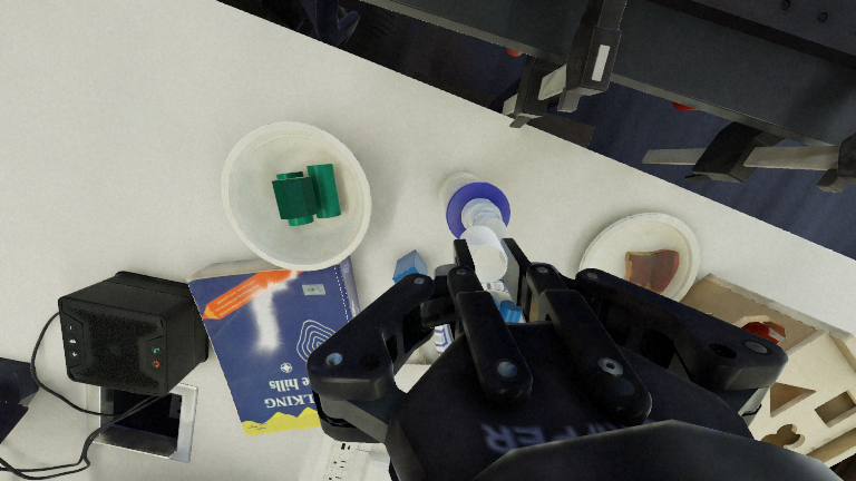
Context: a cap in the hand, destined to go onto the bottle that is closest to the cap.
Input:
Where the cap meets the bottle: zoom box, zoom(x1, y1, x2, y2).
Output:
zoom(420, 180, 540, 300)
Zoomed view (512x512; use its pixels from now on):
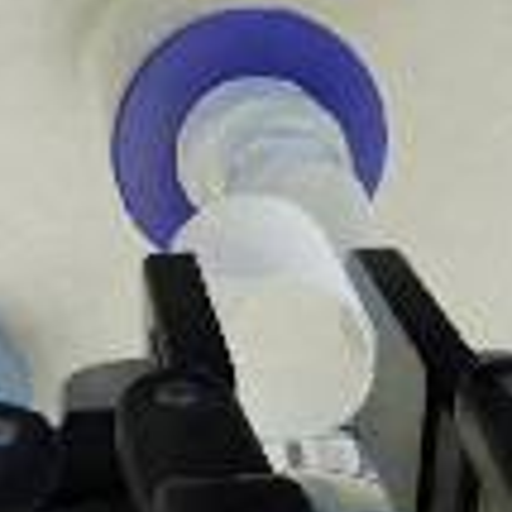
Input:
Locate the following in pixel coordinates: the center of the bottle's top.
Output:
(311, 219)
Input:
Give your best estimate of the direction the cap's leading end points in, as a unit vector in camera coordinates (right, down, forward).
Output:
[-0.02, -0.35, 0.94]
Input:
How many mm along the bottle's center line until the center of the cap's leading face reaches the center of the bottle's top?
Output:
2.0 mm
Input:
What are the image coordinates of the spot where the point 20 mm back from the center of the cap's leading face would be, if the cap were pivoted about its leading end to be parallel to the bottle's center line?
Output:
(272, 319)
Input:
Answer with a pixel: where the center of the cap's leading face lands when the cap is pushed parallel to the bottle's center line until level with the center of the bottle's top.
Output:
(245, 270)
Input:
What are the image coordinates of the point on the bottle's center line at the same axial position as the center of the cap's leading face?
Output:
(314, 222)
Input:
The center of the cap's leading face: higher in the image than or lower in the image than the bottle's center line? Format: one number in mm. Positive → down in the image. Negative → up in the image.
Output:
7.7
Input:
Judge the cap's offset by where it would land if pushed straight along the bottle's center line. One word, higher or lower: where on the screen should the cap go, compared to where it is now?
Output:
higher
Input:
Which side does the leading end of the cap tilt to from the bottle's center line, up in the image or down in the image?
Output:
Up
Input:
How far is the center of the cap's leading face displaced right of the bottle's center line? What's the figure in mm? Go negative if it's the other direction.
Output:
-9.2
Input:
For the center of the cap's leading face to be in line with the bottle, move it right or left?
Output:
Right
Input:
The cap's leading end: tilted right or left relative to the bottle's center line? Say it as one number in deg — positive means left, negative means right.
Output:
1
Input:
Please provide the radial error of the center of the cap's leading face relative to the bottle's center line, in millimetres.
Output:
12.0
